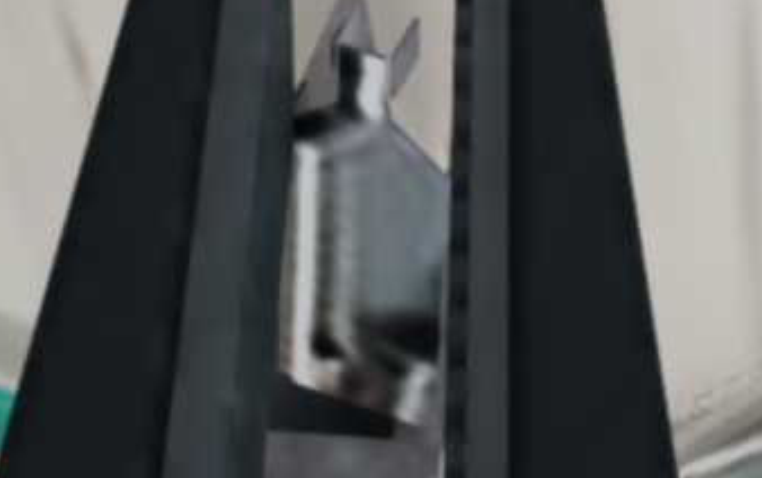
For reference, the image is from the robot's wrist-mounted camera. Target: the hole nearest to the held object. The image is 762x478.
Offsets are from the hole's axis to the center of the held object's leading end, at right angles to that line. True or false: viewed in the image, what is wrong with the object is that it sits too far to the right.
True
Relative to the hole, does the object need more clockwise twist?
No.
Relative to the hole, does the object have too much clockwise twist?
Yes.
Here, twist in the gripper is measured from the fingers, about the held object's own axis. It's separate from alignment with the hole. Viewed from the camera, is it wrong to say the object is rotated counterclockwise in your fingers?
Yes
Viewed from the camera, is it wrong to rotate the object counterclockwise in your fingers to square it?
No
